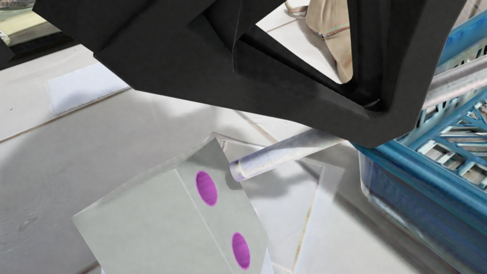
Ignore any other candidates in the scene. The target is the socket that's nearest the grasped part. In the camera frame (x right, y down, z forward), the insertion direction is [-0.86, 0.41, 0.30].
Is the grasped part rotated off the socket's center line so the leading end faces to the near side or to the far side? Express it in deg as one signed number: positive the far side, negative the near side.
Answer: 0
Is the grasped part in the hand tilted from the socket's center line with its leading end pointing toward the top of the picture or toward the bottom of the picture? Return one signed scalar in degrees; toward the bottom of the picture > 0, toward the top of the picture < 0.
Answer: -1
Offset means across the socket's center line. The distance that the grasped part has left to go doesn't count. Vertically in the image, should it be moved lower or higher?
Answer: Lower
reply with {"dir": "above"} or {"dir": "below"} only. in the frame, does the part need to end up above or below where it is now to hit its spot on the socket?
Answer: {"dir": "below"}
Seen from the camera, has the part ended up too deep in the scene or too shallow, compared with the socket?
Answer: Too deep
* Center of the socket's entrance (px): (206, 188)
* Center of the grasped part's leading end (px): (235, 171)
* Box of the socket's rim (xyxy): [196, 172, 216, 204]
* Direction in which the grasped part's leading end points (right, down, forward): [-0.87, 0.39, 0.31]
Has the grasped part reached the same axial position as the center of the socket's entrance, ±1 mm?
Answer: No
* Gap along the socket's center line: 10.5 mm
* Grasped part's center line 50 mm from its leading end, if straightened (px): (369, 113)
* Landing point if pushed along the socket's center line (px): (211, 182)
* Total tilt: 1°
